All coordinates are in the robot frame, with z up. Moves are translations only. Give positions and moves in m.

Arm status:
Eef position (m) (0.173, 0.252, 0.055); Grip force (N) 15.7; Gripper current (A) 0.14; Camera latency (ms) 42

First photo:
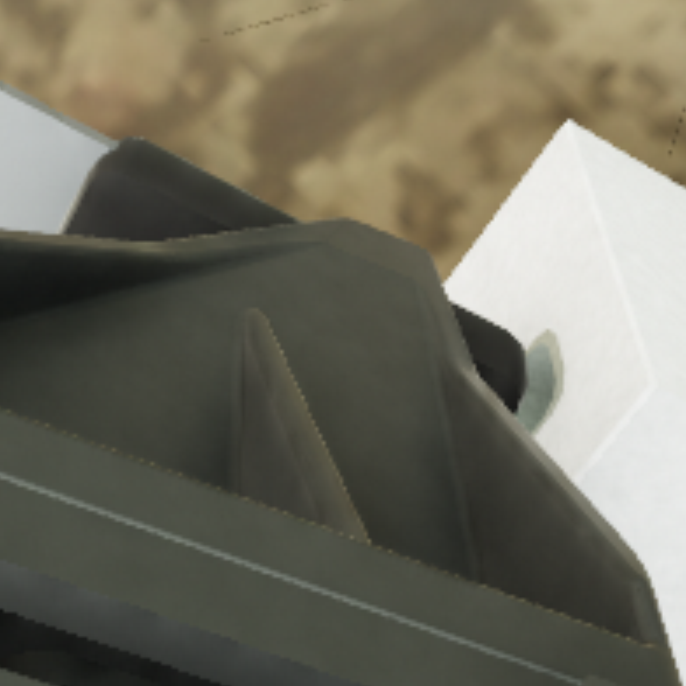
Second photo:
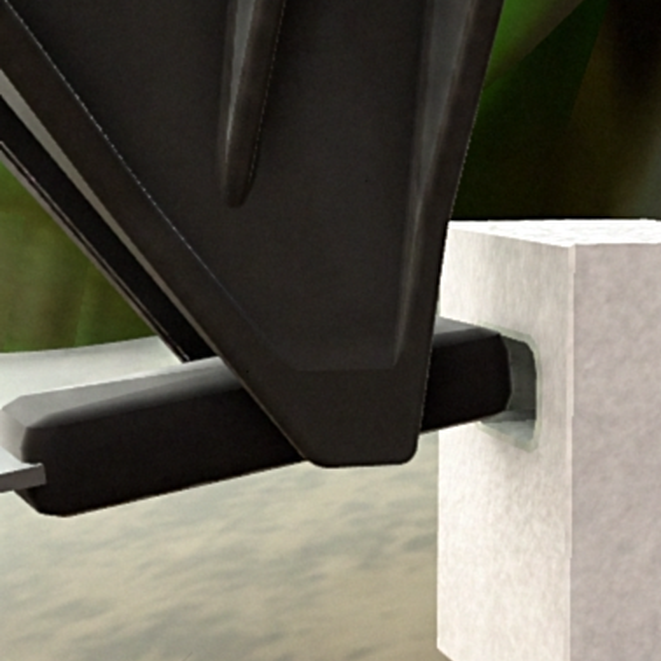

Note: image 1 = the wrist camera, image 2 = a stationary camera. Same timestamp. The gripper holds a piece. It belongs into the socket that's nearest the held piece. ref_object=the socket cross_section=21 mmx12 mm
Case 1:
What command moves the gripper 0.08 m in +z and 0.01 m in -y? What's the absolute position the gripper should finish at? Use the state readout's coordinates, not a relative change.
(0.173, 0.242, 0.135)
